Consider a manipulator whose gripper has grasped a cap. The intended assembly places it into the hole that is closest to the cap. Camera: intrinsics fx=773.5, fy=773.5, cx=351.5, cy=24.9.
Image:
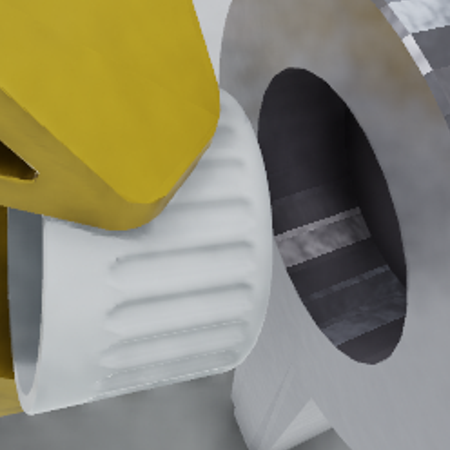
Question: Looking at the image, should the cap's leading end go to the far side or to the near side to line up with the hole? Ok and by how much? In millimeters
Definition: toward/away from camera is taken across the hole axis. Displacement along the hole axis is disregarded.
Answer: Near side, 8 mm
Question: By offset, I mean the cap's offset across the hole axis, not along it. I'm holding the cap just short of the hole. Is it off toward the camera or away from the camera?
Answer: It's off away from the camera.
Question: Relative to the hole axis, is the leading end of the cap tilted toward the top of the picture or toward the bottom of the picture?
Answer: Down
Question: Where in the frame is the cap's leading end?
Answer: (224, 221)
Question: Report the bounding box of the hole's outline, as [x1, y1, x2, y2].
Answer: [257, 68, 407, 364]
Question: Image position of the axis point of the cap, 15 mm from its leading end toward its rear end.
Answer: (78, 237)
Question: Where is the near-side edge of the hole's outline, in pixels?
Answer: (390, 192)
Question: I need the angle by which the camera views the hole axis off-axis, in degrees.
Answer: 66.2°
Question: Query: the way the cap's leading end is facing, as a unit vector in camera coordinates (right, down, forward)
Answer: [0.87, 0.02, 0.49]
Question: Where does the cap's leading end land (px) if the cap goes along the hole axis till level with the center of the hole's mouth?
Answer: (287, 201)
